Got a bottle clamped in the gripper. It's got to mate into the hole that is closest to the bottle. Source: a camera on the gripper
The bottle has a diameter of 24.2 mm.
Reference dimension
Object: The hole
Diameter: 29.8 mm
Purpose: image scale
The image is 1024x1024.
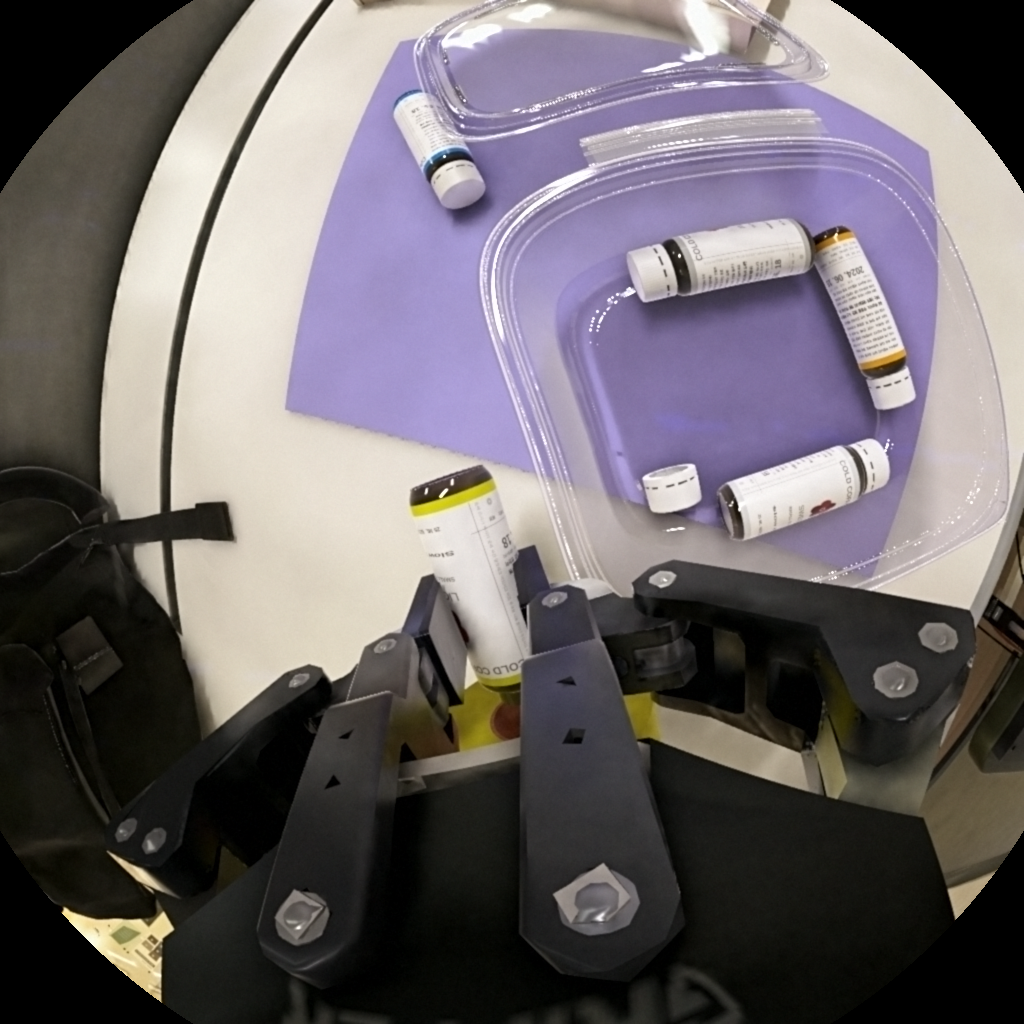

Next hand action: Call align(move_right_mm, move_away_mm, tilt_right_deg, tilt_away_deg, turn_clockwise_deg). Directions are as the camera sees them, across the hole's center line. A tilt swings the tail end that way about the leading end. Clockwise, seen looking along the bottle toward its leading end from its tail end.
align(1.8, 0.2, 1, 2, 0)
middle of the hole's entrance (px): (536, 710)
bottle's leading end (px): (523, 689)
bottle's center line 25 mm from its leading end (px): (498, 623)
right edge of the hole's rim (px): (579, 694)
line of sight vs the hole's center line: 54.1°
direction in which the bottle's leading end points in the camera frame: [0.30, 0.94, 0.18]
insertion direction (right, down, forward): [0.30, 0.94, 0.15]
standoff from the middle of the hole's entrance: 10.0 mm
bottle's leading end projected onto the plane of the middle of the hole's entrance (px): (531, 712)
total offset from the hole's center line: 1.8 mm
